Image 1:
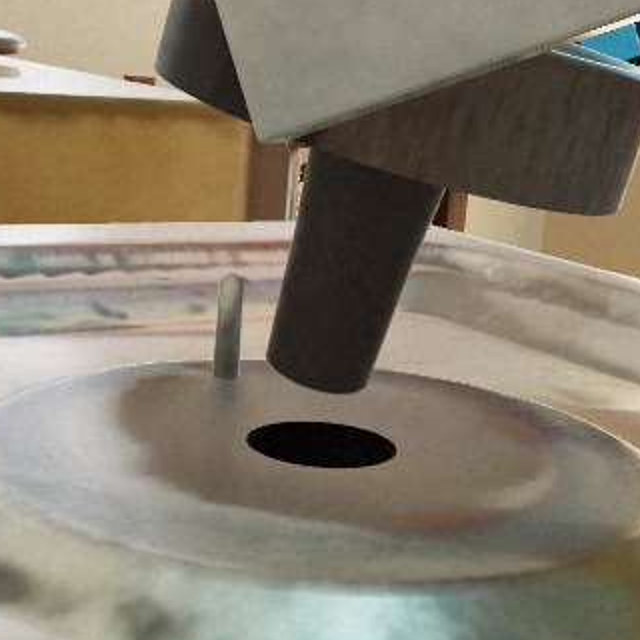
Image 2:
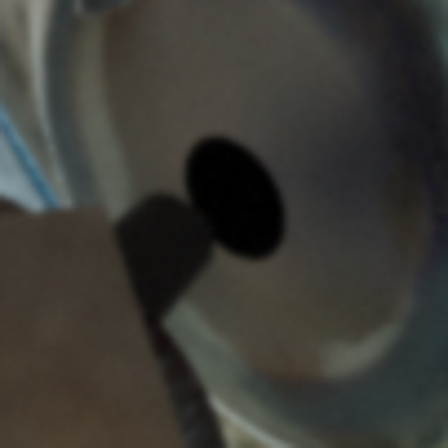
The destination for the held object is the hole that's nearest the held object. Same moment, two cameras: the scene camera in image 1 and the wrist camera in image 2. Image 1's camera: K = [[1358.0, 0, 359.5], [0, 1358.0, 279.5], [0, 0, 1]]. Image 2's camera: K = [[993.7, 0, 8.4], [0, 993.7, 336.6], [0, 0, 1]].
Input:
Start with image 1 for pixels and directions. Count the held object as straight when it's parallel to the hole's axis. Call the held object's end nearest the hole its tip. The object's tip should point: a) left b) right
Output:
b

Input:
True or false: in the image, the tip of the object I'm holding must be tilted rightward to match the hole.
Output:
True

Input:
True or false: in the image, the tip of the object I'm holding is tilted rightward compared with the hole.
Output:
False

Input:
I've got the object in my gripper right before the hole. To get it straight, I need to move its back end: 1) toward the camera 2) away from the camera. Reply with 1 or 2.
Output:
2

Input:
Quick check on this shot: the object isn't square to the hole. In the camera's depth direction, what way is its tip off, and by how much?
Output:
Away from the camera, 3.8°

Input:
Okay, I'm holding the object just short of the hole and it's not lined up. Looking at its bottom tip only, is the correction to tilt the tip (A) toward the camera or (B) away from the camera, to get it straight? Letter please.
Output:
A

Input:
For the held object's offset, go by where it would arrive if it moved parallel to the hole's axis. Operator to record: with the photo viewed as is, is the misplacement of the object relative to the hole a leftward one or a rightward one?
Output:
Leftward

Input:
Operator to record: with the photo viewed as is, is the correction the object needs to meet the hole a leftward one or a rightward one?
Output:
Rightward

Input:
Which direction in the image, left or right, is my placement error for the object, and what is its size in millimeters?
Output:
Left, 1.8 mm

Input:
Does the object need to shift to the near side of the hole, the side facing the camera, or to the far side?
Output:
far
